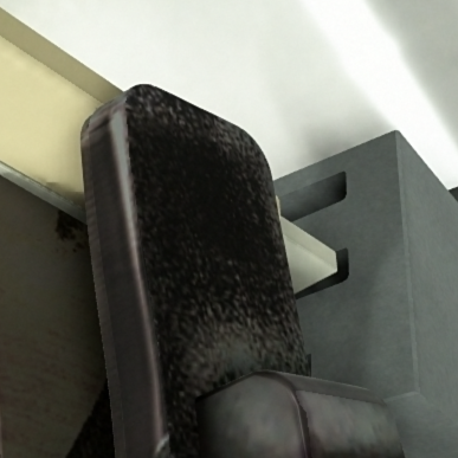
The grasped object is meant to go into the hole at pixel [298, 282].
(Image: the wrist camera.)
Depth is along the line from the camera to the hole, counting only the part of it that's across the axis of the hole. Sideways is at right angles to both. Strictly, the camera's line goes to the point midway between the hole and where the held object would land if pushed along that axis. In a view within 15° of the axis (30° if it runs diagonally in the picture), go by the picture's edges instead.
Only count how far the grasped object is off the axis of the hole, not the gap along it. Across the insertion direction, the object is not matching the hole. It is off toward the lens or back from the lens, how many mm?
Toward the lens, 8 mm.
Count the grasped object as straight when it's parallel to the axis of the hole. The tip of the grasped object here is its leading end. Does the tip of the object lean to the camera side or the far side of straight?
It leans to the camera side, by 4°.
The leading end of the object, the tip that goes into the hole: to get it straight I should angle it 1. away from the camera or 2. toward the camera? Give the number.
1
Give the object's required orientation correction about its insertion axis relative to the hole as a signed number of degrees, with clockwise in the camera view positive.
3°
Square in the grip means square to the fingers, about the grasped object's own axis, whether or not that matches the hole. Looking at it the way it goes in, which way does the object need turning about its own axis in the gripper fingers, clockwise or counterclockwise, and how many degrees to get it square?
3° clockwise
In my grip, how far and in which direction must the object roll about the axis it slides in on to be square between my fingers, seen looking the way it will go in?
3° clockwise
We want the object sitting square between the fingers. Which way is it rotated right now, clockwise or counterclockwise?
Right now it's rotated counterclockwise, by 3°.
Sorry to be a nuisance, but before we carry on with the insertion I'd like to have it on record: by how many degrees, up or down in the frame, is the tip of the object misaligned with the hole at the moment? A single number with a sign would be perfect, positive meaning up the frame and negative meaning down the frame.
+7°
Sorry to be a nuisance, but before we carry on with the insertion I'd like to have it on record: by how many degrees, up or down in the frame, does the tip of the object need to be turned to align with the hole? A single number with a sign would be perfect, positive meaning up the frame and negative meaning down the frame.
-7°
